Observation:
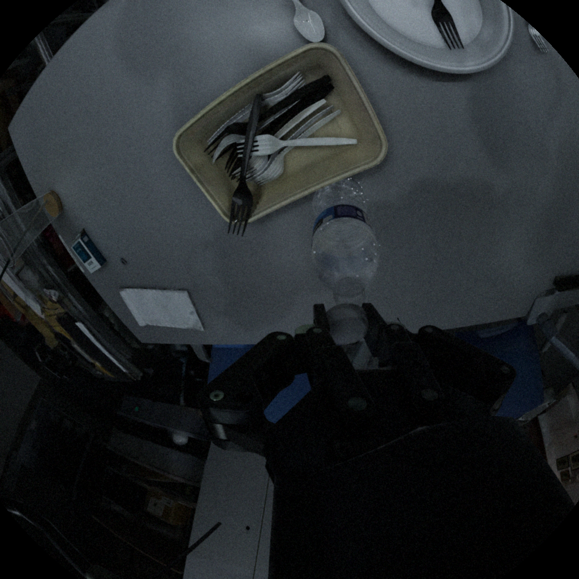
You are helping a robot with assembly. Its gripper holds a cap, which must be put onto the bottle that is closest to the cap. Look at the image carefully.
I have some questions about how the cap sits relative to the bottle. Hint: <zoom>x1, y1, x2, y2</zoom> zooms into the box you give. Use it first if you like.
<zoom>300, 260, 400, 360</zoom>
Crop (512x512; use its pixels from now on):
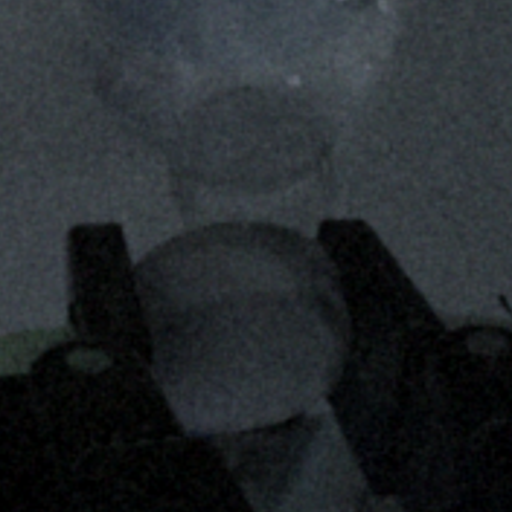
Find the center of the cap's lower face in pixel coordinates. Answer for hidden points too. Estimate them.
(226, 296)
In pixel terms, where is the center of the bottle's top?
(253, 194)
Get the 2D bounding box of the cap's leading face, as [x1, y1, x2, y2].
[113, 216, 337, 365]
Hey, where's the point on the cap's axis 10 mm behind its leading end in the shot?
(237, 356)
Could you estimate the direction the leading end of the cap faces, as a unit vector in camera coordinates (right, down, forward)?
[0.01, -0.68, 0.73]
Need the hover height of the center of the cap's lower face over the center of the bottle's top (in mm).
20.4 mm
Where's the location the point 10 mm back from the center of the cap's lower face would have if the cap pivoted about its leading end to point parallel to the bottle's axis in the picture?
(228, 356)
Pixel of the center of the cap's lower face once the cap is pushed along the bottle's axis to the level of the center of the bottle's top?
(221, 186)
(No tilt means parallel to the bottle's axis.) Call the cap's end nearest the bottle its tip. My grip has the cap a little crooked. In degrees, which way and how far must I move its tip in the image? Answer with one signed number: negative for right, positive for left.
-6.5°
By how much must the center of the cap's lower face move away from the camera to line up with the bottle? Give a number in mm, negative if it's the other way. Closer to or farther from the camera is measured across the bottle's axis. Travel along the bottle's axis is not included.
2.2
